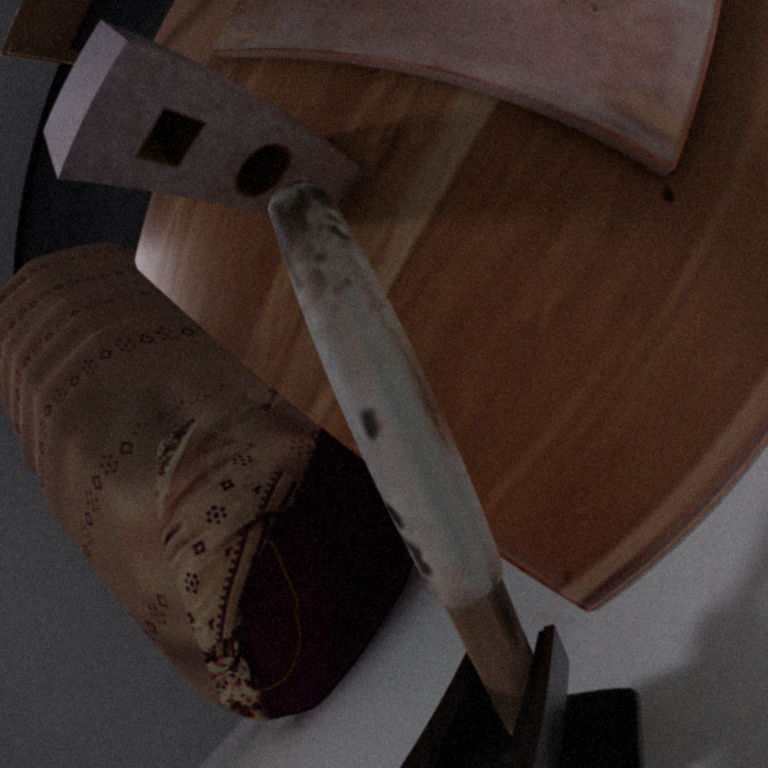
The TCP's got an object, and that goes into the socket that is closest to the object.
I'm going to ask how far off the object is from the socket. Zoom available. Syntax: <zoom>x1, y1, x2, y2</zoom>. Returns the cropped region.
<zoom>100, 20, 530, 450</zoom>
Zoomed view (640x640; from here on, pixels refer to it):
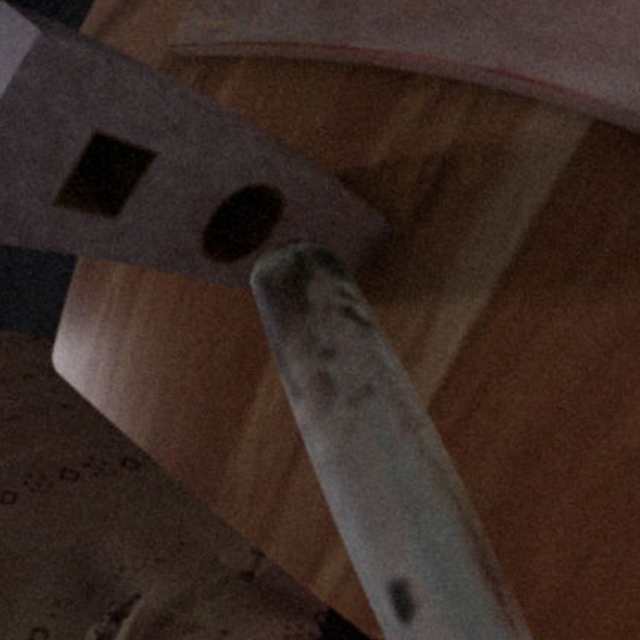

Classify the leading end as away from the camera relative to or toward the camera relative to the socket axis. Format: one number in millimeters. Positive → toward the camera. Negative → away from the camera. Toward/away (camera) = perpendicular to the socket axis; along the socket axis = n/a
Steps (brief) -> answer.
Leading end at (291, 261), socket at (243, 224)
Gap along the axis ≈ 29.6 mm
Pushed straight in, it lands at (233, 204)
Its miss has a component of 21.6 px toward the camera
Scale that way ≈ 2.19 px/mm
Offset = 21.6 / 2.19 = 9.9 mm
=> 9.9

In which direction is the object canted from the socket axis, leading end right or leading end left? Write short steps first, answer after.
Leading end at (291, 261)
50 mm back along its center line: (363, 422)
If it were straight, that would be at (419, 393)
The difference has a component of 59.8 px left
At about 4.49 px/mm, that's 59.8 / 4.49 = 13.3 mm
Its tail end leans asin(13.3 / 50) = 15° that way, so its leading end points right
=> Right

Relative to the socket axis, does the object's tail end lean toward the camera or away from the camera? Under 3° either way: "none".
Toward
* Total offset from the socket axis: 10.1 mm
